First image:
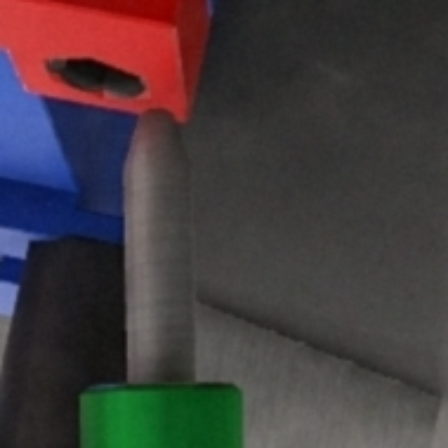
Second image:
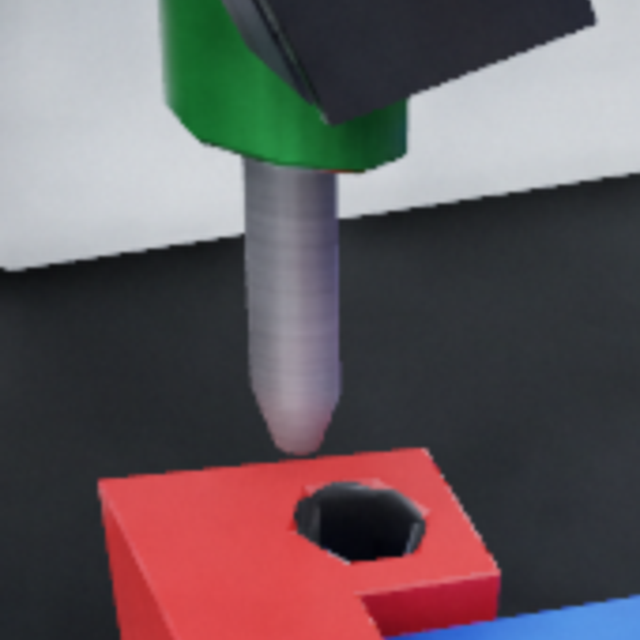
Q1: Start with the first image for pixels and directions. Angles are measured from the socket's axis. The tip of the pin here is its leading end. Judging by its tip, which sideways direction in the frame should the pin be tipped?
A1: Right
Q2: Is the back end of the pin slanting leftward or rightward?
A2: It slants rightward.
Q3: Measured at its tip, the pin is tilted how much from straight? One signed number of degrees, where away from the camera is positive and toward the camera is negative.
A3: -2°
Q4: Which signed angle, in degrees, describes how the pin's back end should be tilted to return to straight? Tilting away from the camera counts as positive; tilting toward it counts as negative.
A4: -2°
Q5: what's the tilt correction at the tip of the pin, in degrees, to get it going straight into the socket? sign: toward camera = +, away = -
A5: -2°
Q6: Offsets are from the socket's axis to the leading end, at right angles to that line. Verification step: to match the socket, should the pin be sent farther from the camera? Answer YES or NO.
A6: YES
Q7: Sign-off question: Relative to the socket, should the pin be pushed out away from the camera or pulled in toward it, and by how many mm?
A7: Out away from the camera, 4 mm
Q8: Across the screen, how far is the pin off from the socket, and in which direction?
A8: 6 mm to the right
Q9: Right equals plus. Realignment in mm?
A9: -6 mm
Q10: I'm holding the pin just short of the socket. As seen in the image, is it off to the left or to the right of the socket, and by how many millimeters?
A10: To the right, 6 mm
